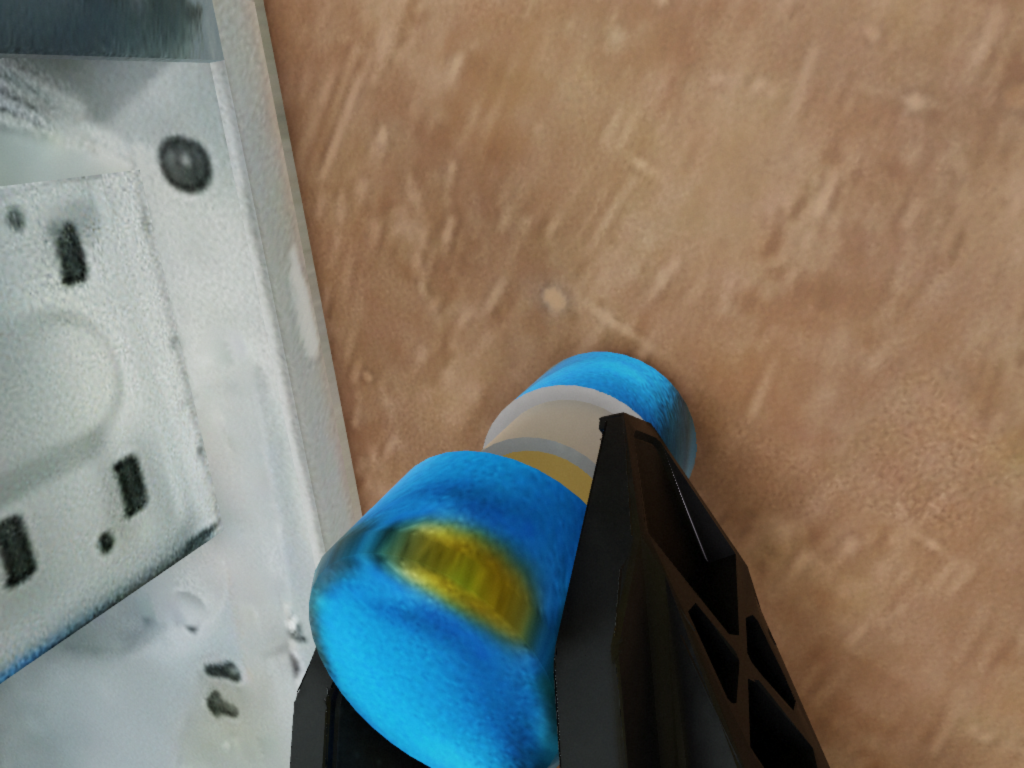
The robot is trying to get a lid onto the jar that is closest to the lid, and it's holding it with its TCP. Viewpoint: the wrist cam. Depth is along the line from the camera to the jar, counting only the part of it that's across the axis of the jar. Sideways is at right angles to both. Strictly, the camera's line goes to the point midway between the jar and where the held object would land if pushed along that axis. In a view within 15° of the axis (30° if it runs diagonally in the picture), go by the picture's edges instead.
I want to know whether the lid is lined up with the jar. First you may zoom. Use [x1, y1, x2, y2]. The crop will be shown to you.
[240, 230, 770, 760]
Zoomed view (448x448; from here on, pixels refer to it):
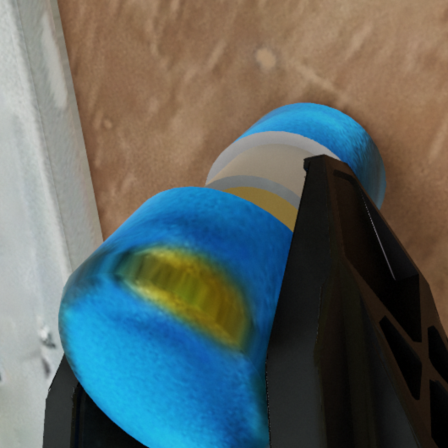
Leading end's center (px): (228, 284)
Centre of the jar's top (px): (252, 250)
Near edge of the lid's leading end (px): (280, 215)
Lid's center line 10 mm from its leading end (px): (193, 330)
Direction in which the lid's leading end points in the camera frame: [0.46, -0.46, 0.76]
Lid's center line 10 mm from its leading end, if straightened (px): (201, 319)
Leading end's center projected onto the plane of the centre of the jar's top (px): (271, 227)
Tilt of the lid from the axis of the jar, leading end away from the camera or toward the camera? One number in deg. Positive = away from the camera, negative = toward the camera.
-14
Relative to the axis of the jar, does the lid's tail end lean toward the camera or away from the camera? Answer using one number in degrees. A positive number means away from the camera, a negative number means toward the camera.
14
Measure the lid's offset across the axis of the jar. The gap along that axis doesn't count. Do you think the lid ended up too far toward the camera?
Yes
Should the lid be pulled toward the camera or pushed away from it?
pushed
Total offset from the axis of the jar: 5.9 mm
